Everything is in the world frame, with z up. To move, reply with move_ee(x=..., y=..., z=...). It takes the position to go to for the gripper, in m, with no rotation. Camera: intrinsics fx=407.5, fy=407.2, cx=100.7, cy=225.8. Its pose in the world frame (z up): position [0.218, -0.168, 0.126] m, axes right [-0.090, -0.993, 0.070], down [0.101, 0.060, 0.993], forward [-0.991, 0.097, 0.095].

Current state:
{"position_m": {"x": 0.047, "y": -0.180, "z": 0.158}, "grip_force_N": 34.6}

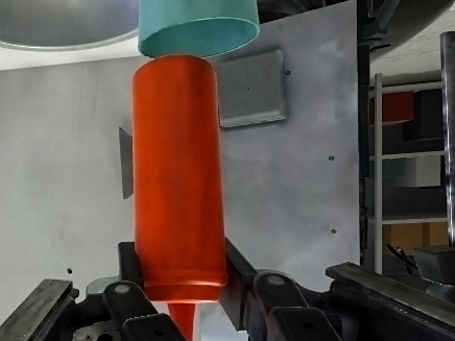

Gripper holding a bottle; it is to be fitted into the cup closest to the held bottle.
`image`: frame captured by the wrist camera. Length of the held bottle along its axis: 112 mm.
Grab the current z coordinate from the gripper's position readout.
0.158
